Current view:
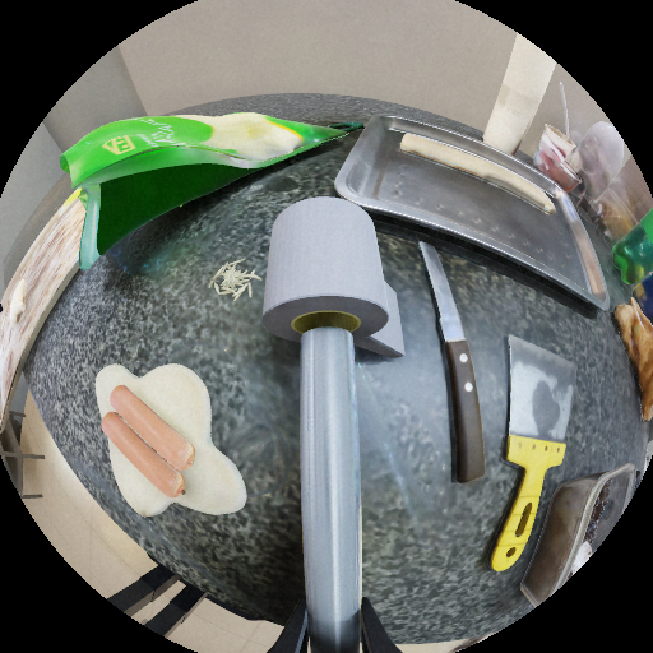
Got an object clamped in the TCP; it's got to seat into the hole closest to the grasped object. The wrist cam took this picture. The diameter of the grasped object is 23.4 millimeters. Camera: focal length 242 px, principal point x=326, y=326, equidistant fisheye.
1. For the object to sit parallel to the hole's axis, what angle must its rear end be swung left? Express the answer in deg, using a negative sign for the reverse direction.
0
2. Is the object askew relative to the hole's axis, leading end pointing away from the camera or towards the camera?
away
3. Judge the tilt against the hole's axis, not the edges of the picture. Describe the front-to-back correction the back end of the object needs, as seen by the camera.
Leaning away from the camera
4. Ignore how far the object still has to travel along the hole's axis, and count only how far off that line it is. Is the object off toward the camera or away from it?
away
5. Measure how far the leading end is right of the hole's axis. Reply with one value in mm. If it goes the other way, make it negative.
0.2
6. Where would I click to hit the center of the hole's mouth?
x=326, y=325
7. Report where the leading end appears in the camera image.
x=326, y=337
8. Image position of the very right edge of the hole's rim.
x=358, y=324
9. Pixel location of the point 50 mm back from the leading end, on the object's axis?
x=329, y=453
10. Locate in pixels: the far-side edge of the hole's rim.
x=326, y=335
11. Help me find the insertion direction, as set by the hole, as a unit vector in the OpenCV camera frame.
[-0.03, -0.93, 0.36]
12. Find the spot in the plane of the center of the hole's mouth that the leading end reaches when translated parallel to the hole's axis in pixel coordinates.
x=326, y=328
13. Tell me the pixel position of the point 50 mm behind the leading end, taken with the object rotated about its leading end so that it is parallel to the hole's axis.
x=330, y=451
